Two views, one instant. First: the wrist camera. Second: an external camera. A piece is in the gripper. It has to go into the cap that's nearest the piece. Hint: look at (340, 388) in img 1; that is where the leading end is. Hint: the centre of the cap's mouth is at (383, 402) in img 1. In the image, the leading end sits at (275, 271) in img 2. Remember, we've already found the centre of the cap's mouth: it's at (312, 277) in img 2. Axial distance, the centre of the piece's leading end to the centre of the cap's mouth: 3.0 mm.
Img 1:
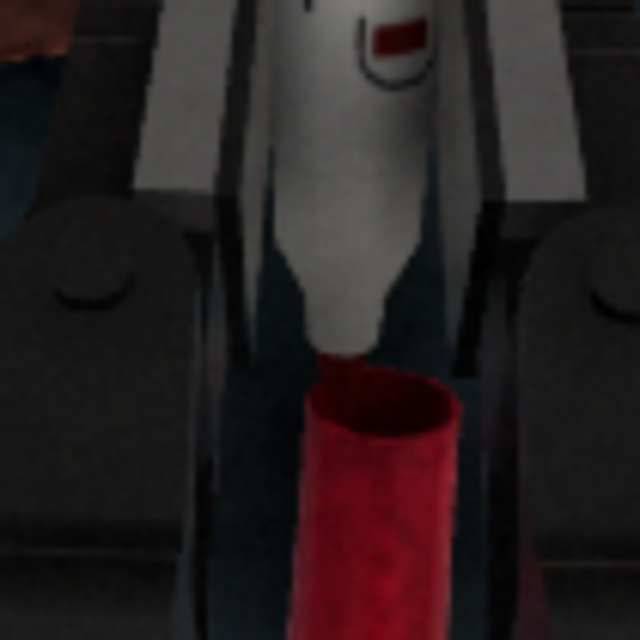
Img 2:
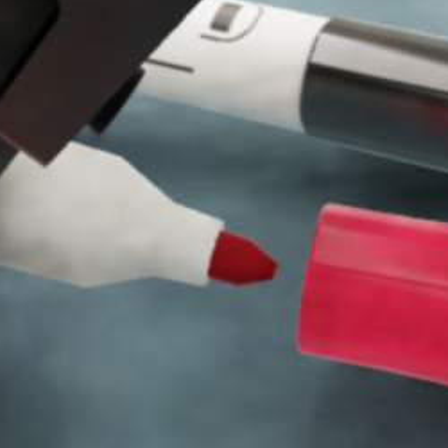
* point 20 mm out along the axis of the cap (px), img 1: (394, 212)
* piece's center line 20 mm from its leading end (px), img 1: (348, 203)
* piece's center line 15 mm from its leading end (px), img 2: (123, 227)
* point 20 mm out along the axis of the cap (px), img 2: (115, 240)
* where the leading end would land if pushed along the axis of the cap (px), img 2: (306, 277)
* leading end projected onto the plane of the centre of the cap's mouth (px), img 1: (339, 416)

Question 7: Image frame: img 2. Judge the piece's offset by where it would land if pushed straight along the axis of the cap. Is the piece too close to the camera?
Yes.

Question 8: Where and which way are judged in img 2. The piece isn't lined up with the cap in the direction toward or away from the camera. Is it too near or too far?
Too near

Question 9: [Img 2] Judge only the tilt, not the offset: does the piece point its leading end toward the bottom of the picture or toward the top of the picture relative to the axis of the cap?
down

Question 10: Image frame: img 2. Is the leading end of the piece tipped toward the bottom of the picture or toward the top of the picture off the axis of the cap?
down

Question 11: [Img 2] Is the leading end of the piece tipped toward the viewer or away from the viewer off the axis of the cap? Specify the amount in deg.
5 deg away
